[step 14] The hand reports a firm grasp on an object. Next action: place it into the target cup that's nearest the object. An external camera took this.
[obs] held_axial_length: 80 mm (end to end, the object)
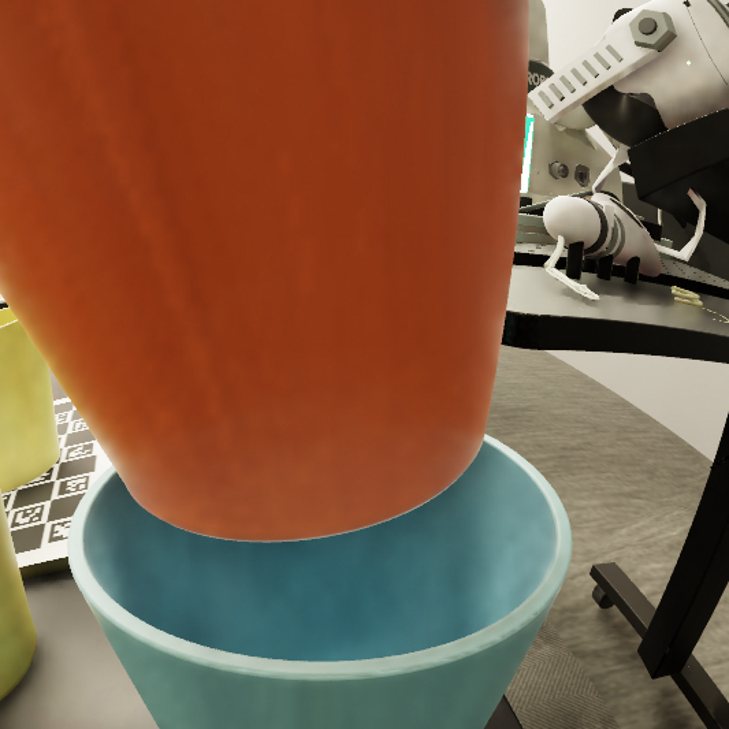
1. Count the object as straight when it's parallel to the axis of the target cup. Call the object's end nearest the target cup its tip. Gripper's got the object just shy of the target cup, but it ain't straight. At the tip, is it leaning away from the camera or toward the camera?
Away

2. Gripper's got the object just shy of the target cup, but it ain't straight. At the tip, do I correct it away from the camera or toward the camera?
Toward

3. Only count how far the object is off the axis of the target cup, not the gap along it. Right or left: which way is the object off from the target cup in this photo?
It's off to the left.

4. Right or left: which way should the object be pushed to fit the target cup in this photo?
It should be pushed to the right.

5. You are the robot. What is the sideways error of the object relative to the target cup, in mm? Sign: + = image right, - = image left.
-2.6 mm

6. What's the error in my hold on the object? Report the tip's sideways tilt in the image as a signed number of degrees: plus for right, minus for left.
6°

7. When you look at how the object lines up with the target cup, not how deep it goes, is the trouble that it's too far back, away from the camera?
Yes

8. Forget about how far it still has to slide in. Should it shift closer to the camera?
Yes
